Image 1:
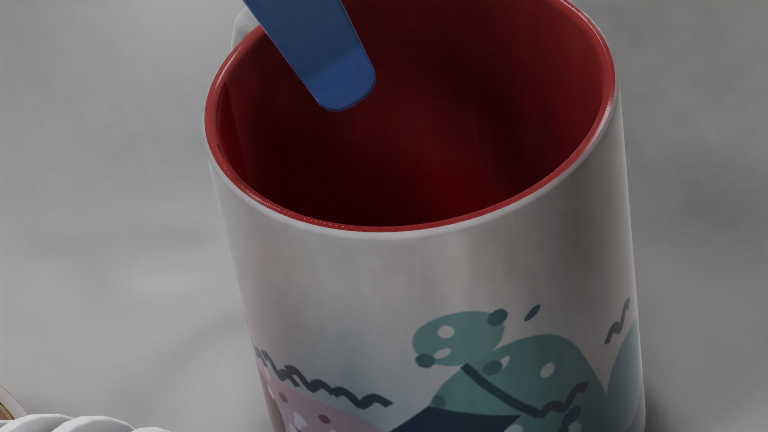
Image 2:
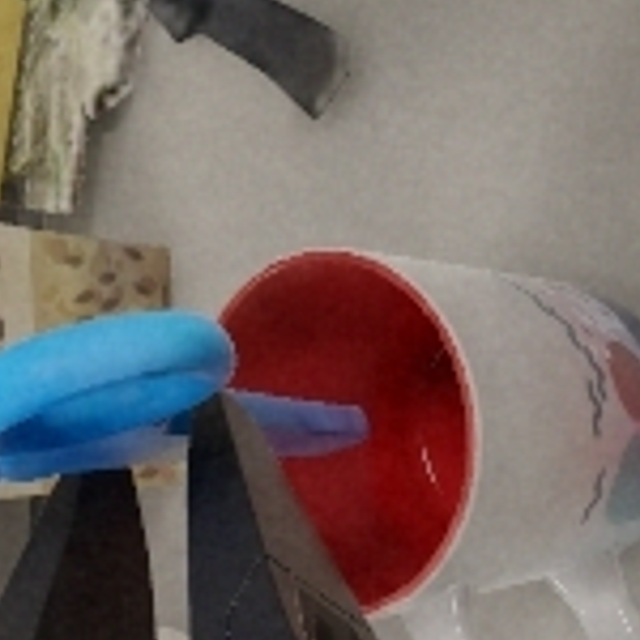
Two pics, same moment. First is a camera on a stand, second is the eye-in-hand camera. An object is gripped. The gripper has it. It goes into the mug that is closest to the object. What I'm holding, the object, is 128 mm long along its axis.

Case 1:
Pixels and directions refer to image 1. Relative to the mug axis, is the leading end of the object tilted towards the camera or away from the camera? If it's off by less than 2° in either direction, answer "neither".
neither
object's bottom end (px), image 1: [353, 98]
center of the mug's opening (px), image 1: [408, 92]
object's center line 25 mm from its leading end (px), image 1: [299, 8]
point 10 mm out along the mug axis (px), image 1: [402, 52]
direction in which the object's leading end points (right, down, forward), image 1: [0.41, 0.65, 0.64]
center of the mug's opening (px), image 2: [311, 434]
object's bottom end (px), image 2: [347, 431]
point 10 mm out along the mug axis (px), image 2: [279, 435]
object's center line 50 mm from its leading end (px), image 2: [233, 430]
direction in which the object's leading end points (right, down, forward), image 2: [0.57, 0.05, 0.82]
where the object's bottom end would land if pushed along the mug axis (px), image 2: [350, 431]
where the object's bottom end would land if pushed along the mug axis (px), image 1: [353, 101]

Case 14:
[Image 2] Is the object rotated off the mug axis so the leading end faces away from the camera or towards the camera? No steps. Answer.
away

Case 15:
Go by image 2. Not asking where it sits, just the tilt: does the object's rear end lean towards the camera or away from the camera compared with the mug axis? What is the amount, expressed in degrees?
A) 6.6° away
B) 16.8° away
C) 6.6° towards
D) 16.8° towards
D
